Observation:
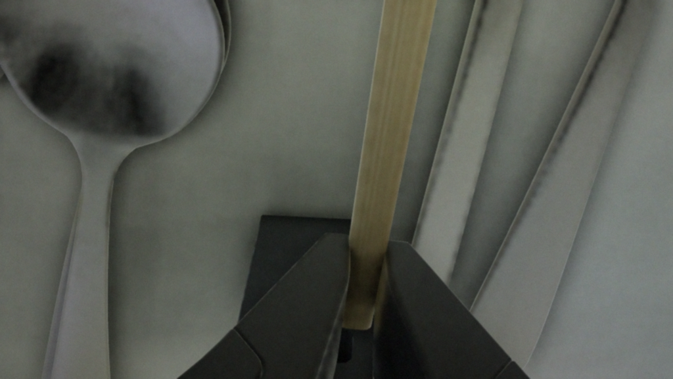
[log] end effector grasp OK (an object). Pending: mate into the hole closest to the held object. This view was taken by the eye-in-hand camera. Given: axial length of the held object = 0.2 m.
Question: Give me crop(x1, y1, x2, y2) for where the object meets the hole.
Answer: crop(210, 139, 450, 379)
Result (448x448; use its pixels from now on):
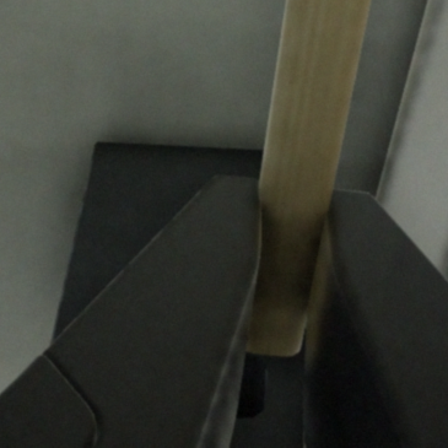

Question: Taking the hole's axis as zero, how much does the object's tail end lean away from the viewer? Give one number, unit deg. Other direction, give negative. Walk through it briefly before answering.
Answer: If it were straight, the object would be seen about 44° from end-on
It's seen about 38° from end-on
Its tail end leans 44 - 38 = 6° toward the viewer, so its leading end points away from the viewer
Final answer: -6

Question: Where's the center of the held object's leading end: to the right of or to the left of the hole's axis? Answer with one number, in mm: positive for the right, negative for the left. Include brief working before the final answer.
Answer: Leading end at (269,333), hole at (224,384)
Gap along the axis ≈ 7.2 mm
Pushed straight in, it lands at (266,388)
Its miss has a component of 42.1 px to the right
Scale that way ≈ 10.63 px/mm
Offset = 42.1 / 10.63 = 4.0 mm
Final answer: 4.0

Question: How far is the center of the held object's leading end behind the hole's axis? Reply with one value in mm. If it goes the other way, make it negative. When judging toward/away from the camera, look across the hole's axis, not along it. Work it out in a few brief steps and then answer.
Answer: Leading end at (269,333), hole at (224,384)
Gap along the axis ≈ 7.2 mm
Pushed straight in, it lands at (266,388)
Its miss has a component of 1.9 px toward the viewer
Scale that way ≈ 8.1 px/mm
Offset = 1.9 / 8.1 = 0.2 mm
Final answer: -0.2

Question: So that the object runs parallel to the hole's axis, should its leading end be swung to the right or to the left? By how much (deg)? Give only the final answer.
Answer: Right, 4°

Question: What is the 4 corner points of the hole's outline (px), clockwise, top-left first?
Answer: (186,350), (268,355), (265,419), (179,414)

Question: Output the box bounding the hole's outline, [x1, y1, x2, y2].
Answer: [179, 350, 268, 419]

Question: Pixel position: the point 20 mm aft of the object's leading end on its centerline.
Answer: (295,183)

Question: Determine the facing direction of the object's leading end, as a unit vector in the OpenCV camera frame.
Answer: [-0.09, 0.73, 0.68]

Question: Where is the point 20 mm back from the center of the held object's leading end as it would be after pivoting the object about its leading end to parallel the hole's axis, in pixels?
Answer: (278,162)

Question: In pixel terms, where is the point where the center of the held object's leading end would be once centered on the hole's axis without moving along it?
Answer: (226,330)
